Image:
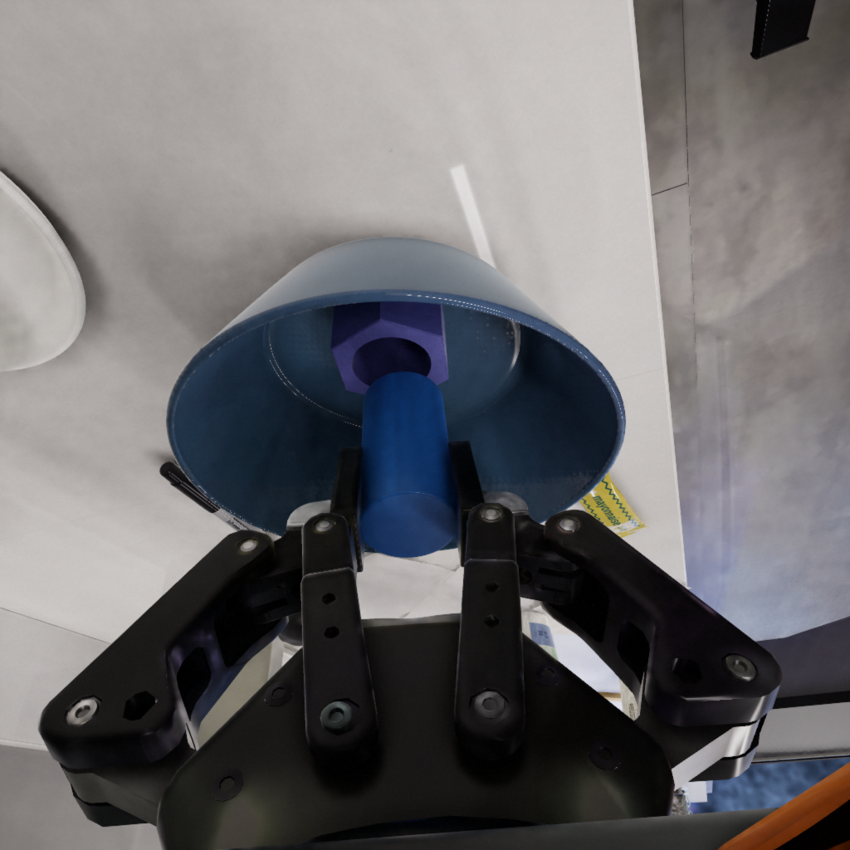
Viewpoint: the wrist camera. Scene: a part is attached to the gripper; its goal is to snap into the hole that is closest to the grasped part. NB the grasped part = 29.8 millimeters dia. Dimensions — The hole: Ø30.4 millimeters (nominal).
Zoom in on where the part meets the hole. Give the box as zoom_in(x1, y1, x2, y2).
zoom_in(190, 250, 610, 670)
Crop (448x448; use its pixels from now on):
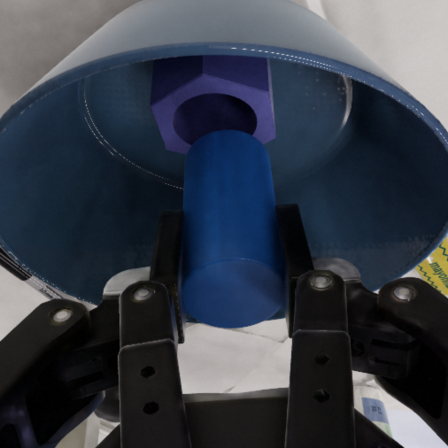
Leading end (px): (227, 164)
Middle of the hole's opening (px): (215, 123)
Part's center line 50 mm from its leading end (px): (232, 270)
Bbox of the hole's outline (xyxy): [172, 93, 257, 150]
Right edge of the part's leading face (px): (269, 163)
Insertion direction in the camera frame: [-0.03, -0.81, 0.59]
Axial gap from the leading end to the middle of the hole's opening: 16.1 mm
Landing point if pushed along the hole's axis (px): (226, 129)
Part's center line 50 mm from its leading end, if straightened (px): (229, 293)
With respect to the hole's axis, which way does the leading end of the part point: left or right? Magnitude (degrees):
Left, 1°
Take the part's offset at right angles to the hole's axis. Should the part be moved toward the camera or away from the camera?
toward the camera
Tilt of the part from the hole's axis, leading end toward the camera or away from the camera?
Away
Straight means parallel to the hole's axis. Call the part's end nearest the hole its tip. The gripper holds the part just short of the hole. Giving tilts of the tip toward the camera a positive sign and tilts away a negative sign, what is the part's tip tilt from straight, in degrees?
-14°
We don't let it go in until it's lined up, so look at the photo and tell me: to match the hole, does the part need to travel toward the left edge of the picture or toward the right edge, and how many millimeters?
Toward the left edge, 4.3 mm
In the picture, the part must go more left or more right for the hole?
More left
